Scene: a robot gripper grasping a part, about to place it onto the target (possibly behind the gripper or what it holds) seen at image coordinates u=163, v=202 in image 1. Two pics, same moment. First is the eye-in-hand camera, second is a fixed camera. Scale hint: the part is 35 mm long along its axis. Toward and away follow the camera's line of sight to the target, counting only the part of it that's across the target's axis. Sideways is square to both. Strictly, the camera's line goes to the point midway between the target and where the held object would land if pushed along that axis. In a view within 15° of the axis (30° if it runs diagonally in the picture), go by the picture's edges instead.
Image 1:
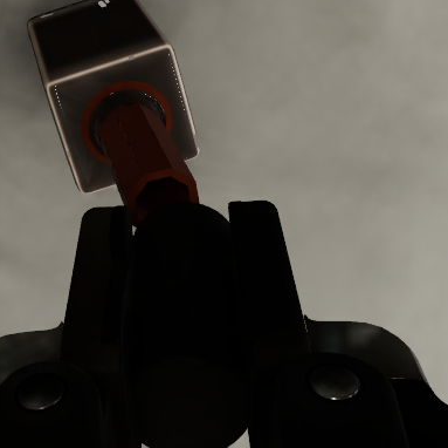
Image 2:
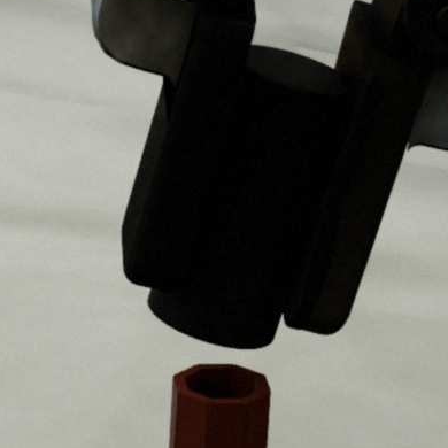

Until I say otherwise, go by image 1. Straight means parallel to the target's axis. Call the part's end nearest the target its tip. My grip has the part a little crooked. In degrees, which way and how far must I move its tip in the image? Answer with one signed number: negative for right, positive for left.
14°
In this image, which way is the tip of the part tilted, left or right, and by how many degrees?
Right, 14 degrees
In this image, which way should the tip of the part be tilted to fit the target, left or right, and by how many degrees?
Left, 14 degrees
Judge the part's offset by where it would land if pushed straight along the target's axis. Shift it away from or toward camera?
Toward
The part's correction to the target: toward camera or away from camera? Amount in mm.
Toward camera, 5 mm.
